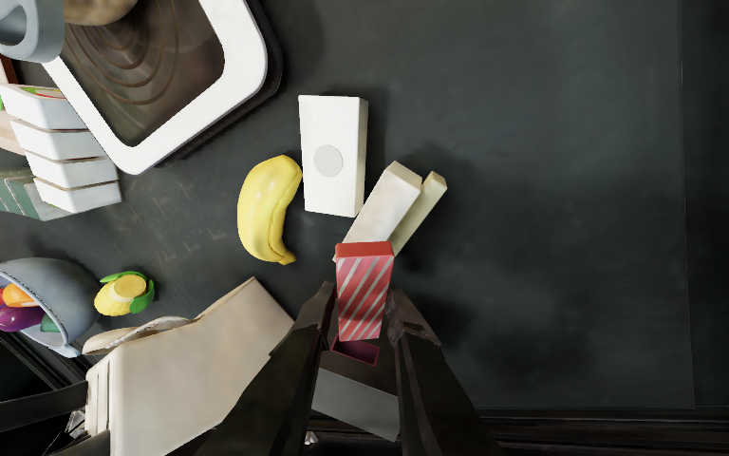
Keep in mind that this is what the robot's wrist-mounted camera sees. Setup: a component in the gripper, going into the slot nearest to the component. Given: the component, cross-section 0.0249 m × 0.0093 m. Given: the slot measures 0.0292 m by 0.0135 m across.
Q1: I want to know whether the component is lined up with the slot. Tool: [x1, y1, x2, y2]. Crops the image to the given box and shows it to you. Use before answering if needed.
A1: [260, 190, 490, 420]
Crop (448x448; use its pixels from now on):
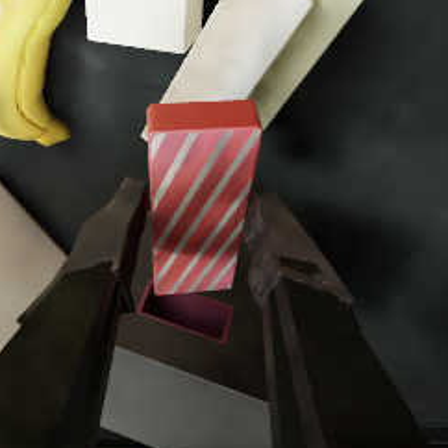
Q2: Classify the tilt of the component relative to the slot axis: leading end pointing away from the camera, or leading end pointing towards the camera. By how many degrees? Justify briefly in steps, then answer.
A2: If it were straight, the component would be seen about 40° from end-on
It's seen about 26° from end-on
Its back end leans 40 - 26 = 14° towards the camera, so its leading end points away from the camera
Answer: away, 14°
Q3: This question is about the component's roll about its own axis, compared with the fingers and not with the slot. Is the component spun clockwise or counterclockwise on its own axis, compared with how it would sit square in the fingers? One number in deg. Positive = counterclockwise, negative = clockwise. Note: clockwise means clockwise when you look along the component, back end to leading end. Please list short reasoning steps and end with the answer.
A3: Across its leading end, its midline runs from (154, 281) to (229, 275)
Square in the fingers, that would run from (154, 276) to (230, 280)
So it's rolled about 8° counterclockwise
Answer: 8
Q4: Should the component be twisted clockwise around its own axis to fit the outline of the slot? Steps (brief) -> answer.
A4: Across its leading end, its midline runs from (154, 281) to (229, 275)
Matched to the slot, that would run from (156, 267) to (229, 290)
So it's rolled about 23° counterclockwise
Answer: yes
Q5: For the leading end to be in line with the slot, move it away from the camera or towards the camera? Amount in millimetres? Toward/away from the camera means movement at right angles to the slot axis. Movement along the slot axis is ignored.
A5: away, 4.3 mm
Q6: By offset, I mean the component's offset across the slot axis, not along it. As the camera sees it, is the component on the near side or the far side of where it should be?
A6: the near side
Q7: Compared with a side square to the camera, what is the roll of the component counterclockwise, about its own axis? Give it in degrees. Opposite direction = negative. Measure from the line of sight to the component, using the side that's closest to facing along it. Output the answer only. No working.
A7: 10
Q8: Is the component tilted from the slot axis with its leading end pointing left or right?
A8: right
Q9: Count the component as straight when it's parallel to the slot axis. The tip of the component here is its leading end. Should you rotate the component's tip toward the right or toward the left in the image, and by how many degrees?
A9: Toward the left, 4°
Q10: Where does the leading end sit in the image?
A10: (192, 278)
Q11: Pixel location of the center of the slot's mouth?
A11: (185, 309)
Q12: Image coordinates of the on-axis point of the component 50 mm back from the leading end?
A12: (199, 184)
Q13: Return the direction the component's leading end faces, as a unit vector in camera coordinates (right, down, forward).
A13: [-0.05, 0.77, 0.64]
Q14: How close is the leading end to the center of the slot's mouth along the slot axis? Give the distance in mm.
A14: 20.9 mm
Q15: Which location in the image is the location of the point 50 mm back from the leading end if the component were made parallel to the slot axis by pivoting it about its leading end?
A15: (218, 154)
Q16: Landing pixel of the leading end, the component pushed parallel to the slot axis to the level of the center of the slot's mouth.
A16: (183, 320)
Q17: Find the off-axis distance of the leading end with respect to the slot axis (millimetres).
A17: 4.3 mm
